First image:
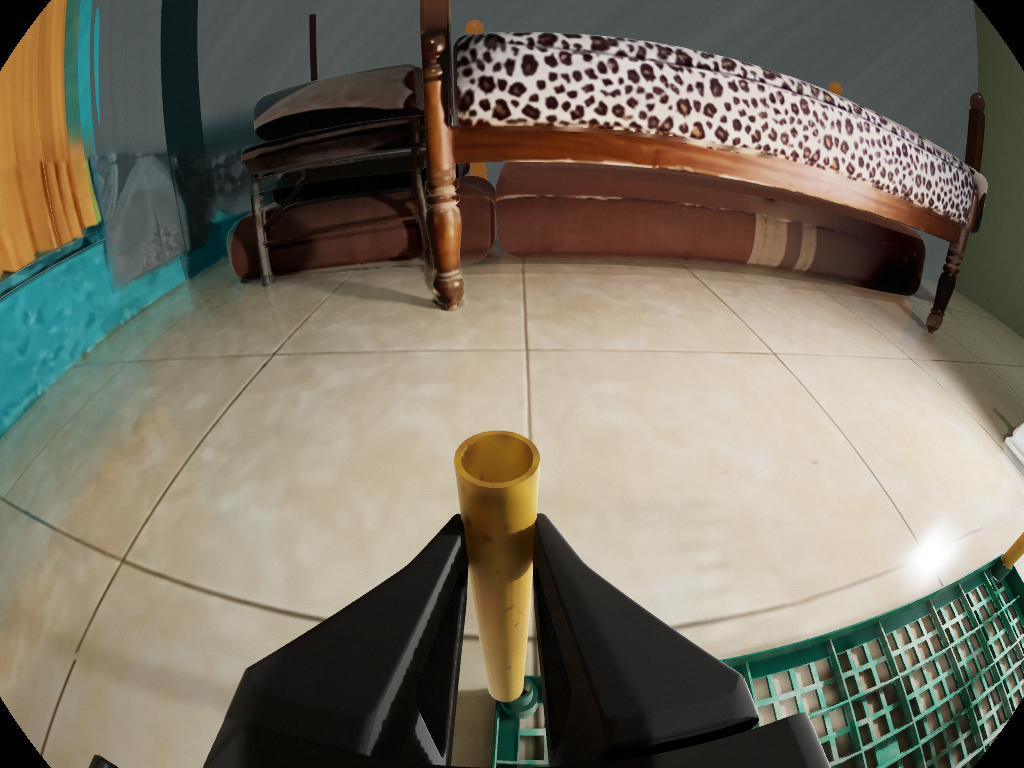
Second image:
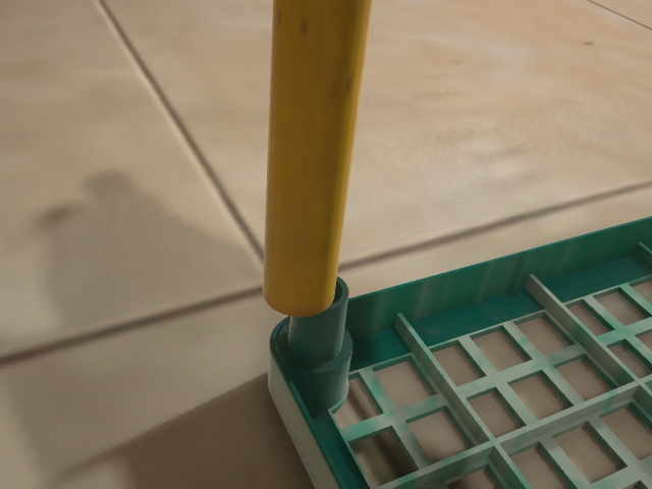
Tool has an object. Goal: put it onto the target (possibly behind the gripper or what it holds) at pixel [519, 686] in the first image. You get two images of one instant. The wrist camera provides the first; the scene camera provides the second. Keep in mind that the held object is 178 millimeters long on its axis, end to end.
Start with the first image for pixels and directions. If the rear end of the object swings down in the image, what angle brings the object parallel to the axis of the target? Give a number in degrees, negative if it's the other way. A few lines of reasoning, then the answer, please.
Bottom at (505, 686)
50 mm back along its center line: (504, 658)
If it were straight, that would be at (502, 661)
The difference has a component of 3.0 px up in the image
At about 1.93 px/mm, that's 3.0 / 1.93 = 1.6 mm
Its rear end leans asin(1.6 / 50) = 2° that way, so its bottom points down in the image
Answer: +2
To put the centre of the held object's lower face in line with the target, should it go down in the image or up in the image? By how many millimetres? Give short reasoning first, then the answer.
Bottom at (505, 686), target at (519, 686)
Gap along the axis ≈ 2.5 mm
Pushed straight on, it lands at (505, 687)
Its miss has a component of 0.8 px down in the image
Scale that way ≈ 1.58 px/mm
Offset = 0.8 / 1.58 = 0.5 mm
Answer: 0.5 mm up
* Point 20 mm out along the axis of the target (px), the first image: (519, 678)
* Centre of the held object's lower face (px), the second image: (298, 291)
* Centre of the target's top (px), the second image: (321, 290)
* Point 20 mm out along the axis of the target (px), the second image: (328, 234)
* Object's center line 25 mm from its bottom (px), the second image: (304, 217)
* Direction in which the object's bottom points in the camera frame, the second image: [-0.09, 0.79, 0.61]
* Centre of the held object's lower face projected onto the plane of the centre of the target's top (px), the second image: (298, 298)
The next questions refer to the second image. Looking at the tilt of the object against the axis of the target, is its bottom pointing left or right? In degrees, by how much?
0°
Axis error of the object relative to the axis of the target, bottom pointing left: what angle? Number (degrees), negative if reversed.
0
